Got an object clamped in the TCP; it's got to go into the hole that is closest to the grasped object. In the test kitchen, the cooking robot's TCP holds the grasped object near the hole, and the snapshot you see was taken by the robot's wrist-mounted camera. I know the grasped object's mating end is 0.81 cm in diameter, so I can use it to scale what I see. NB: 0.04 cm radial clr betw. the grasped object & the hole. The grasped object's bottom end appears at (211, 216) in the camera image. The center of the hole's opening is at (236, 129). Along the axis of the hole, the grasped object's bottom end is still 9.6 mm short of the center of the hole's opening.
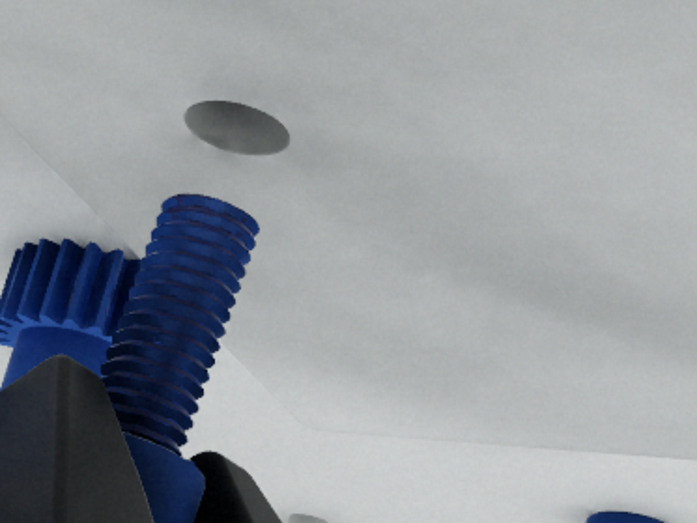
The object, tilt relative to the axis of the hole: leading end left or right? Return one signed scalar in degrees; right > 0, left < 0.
+4

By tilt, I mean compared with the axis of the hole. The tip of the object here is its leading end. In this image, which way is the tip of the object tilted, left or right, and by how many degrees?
Right, 4 degrees

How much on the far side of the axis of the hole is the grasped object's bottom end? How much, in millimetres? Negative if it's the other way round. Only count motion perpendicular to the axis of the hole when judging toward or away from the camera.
-2.9

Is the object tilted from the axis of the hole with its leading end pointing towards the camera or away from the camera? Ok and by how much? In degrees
2° towards

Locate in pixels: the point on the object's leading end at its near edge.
(216, 197)

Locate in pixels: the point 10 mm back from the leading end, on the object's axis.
(170, 329)

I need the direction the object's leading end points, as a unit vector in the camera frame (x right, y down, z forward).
[0.27, -0.85, 0.45]

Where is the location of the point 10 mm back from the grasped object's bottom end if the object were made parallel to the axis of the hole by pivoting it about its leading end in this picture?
(180, 331)

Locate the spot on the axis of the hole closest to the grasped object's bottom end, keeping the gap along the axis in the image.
(209, 230)

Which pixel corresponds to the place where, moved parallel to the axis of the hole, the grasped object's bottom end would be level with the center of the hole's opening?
(239, 114)

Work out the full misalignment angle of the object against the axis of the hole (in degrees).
5
